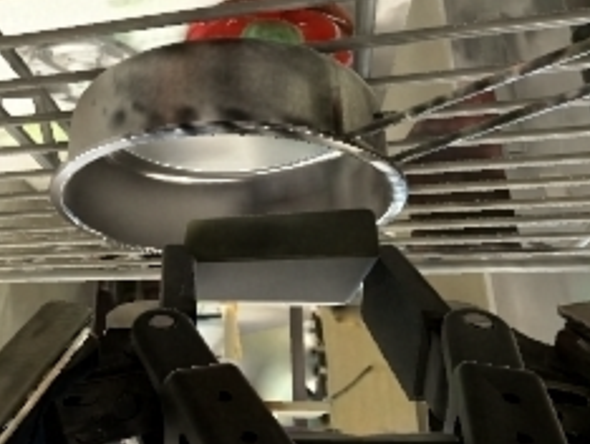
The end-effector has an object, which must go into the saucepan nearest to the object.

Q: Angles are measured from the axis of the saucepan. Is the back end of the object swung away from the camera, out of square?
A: No
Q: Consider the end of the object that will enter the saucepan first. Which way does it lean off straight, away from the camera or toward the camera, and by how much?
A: Away from the camera, 5.7°
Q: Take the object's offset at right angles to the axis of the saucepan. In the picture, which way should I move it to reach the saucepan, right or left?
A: left
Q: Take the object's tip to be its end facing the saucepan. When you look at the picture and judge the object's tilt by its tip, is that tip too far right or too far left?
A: The tip is too far left.
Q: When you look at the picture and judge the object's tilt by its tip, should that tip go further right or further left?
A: The tip should go further right.
